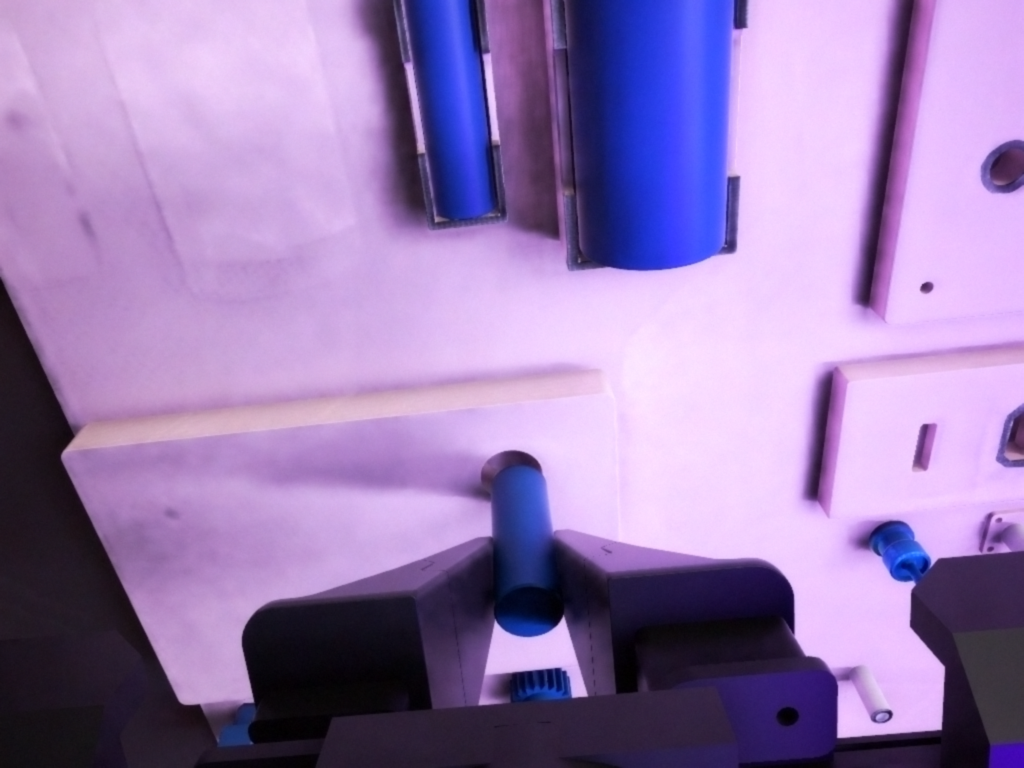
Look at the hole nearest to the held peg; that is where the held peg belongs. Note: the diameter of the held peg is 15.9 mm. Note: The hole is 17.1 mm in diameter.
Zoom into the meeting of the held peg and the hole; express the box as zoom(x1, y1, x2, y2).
zoom(360, 400, 630, 670)
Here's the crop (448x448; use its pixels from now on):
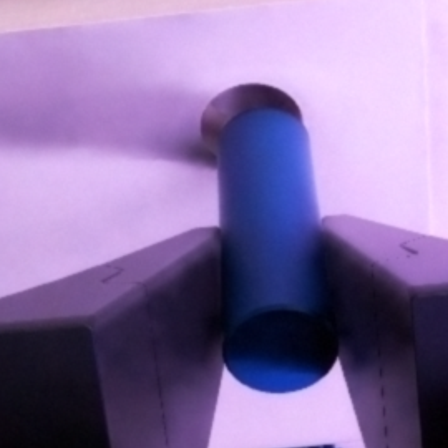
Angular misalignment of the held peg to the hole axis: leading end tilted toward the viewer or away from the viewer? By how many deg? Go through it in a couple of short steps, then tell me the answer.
Leading end at (263, 145)
30 mm back along its center line: (273, 259)
If it were straight, that would be at (273, 269)
The difference has a component of 10.1 px toward the viewer
At about 5.02 px/mm, that's 10.1 / 5.02 = 2.0 mm
Its tail end leans asin(2.0 / 30) = 4° that way, so its leading end points away from the viewer
So: Away, 4°
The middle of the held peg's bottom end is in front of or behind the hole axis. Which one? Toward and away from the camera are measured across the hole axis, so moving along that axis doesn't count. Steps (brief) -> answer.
Leading end at (263, 145), hole at (251, 125)
Gap along the axis ≈ 1.8 mm
Pushed straight in, it lands at (263, 138)
Its miss has a component of 13.3 px away from the viewer
Scale that way ≈ 4.7 px/mm
Offset = 13.3 / 4.7 = 2.8 mm
So: Behind
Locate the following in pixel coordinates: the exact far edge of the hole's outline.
(254, 165)
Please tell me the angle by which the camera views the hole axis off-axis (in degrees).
37°
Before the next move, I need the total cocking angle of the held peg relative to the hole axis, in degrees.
4°
